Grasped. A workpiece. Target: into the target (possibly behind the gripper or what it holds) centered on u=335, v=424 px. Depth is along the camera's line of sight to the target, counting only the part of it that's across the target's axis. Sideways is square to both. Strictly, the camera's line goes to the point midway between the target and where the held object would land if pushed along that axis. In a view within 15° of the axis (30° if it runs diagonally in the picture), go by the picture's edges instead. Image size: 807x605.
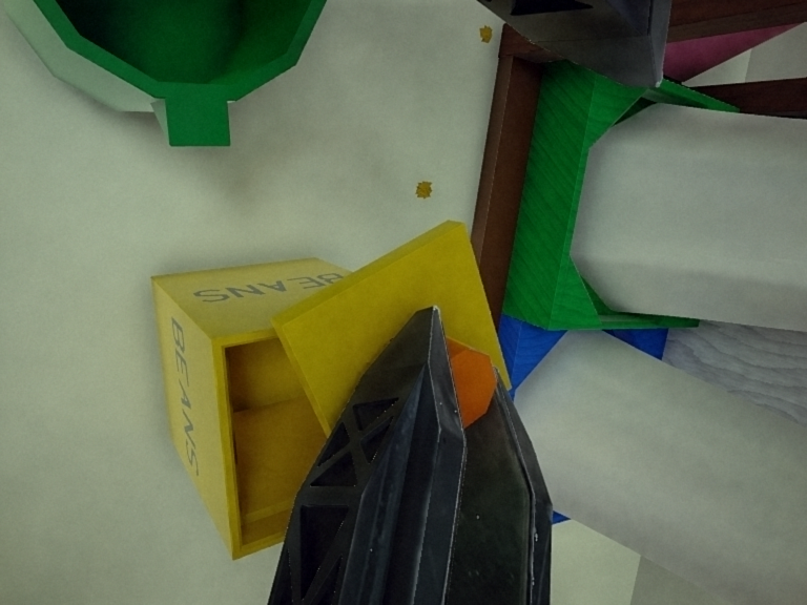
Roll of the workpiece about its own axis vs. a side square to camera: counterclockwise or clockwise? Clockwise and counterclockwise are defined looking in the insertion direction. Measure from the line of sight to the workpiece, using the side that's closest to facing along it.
Clockwise
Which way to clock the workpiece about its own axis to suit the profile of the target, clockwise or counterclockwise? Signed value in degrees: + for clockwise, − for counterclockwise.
21
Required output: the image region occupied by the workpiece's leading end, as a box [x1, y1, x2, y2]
[267, 219, 490, 480]
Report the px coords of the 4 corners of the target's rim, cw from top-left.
[223, 347], [421, 310], [420, 483], [241, 550]
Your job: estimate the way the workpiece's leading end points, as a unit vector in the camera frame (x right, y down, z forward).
[-0.53, -0.23, 0.82]
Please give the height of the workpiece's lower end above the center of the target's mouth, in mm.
4.7 mm
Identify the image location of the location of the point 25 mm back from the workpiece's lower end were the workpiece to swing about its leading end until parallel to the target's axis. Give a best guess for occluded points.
[462, 389]
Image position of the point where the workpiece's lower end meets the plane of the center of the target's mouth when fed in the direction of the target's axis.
[384, 345]
